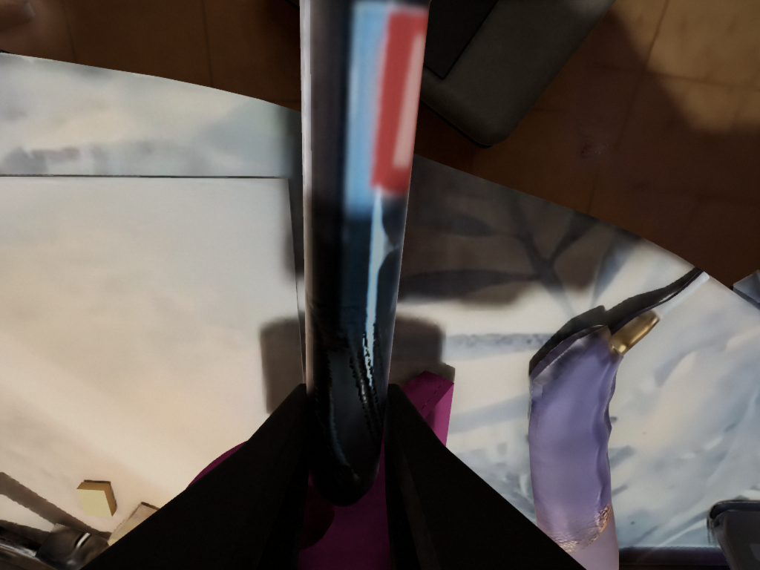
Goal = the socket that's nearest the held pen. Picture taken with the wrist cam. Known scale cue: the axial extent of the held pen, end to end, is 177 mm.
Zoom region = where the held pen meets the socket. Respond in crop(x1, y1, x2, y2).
crop(140, 140, 570, 570)
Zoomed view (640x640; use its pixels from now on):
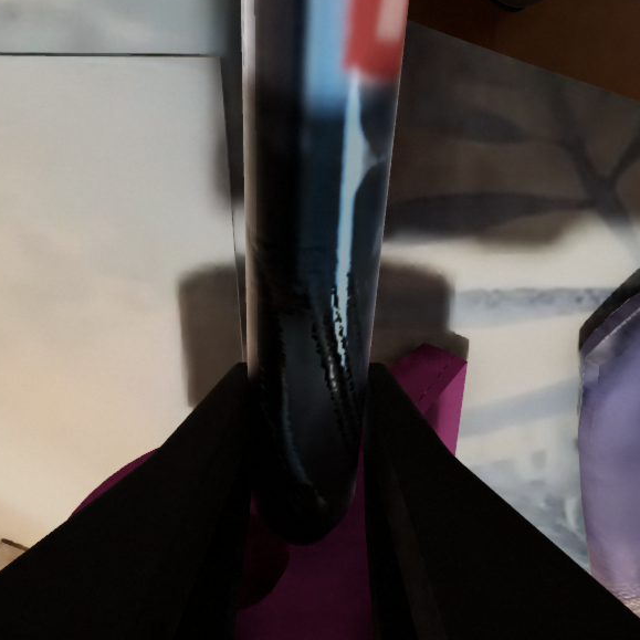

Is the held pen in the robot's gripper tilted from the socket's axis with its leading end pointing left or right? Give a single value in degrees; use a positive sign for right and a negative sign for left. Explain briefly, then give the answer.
Leading end at (300, 509)
50 mm back along its center line: (306, 263)
If it were straight, that would be at (301, 257)
The difference has a component of 3.9 px right
At about 7.07 px/mm, that's 3.9 / 7.07 = 0.6 mm
Its back end leans asin(0.6 / 50) = 1° that way, so its leading end points left
Answer: -1

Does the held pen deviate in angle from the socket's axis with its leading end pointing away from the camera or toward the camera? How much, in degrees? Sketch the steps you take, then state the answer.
Leading end at (300, 509)
50 mm back along its center line: (306, 263)
If it were straight, that would be at (301, 257)
The difference has a component of 6.1 px toward the camera
At about 3.47 px/mm, that's 6.1 / 3.47 = 1.8 mm
Its back end leans asin(1.8 / 50) = 2° that way, so its leading end points away from the camera
Answer: 2° away

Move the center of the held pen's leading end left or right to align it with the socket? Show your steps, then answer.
Leading end at (300, 509), socket at (234, 558)
Gap along the axis ≈ 12.0 mm
Pushed straight in, it lands at (300, 556)
Its miss has a component of 66.1 px right
Scale that way ≈ 5.59 px/mm
Offset = 66.1 / 5.59 = 11.8 mm
Answer: left
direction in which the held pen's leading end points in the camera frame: [-0.05, 0.89, 0.46]
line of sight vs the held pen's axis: 39°
